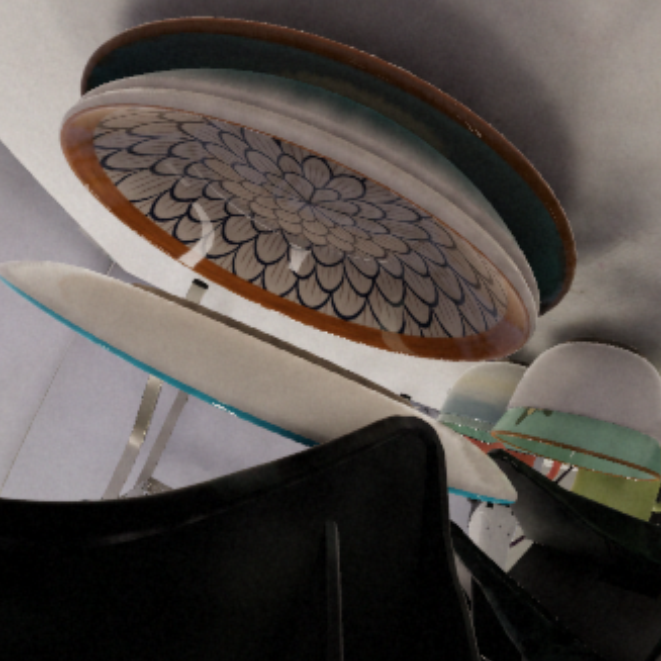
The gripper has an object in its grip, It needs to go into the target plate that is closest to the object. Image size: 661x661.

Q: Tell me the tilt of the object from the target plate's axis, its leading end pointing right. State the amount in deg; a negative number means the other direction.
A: -1
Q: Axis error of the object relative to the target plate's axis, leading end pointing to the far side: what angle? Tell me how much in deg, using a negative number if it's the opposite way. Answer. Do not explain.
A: 0
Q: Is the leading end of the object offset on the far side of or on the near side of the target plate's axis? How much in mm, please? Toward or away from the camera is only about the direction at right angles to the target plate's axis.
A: Can't tell exactly from this view: somewhere between 11 mm to the near side and 3 mm to the far side. I'd look again from closer, or from another side.
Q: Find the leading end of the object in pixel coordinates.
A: (269, 352)
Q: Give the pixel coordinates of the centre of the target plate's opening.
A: (281, 266)
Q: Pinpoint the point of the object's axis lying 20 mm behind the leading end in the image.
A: (248, 399)
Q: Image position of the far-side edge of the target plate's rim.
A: (267, 305)
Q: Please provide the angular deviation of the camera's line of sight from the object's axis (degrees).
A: 86°
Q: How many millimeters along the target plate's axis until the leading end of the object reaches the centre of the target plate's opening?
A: 34 mm
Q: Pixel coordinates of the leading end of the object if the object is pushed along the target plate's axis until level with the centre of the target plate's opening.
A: (304, 275)
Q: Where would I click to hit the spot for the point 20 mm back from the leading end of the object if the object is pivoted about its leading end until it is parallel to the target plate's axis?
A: (247, 399)
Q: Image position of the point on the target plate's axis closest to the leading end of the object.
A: (245, 342)
